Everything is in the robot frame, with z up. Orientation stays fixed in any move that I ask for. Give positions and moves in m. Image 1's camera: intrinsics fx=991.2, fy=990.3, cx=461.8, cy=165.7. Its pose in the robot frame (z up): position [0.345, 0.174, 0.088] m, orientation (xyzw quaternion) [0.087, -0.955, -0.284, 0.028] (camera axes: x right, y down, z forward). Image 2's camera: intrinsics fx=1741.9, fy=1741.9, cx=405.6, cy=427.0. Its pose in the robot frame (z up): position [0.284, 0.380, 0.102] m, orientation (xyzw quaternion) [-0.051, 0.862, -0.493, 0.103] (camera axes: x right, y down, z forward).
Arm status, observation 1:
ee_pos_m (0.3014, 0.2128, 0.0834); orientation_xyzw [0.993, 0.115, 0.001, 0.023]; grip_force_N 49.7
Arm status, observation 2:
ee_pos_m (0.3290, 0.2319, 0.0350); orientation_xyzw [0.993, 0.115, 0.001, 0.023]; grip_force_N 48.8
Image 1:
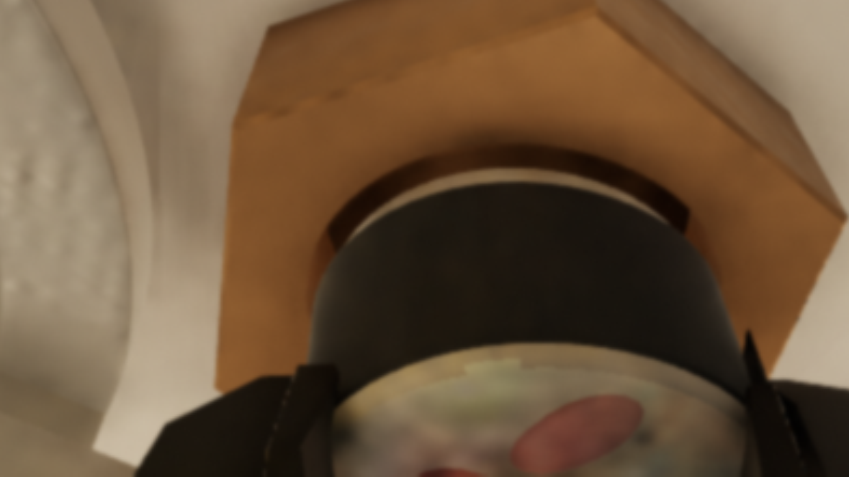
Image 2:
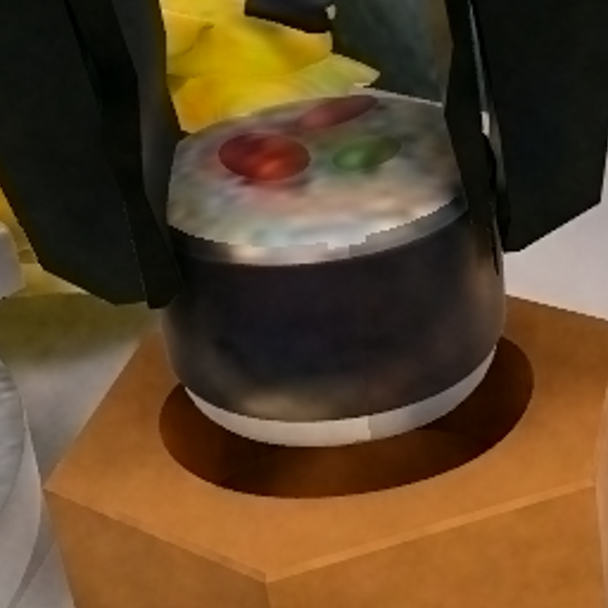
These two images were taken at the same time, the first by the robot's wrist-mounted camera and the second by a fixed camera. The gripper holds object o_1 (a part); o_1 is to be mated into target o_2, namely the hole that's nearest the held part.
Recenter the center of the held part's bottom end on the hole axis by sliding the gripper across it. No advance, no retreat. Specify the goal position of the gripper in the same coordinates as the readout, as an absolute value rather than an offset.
(0.3281, 0.2351, 0.0350)
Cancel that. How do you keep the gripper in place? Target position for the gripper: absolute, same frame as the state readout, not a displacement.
(0.3290, 0.2319, 0.0350)
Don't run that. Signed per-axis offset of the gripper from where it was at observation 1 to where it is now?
(0.0276, 0.0191, -0.0484)
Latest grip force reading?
48.8 N
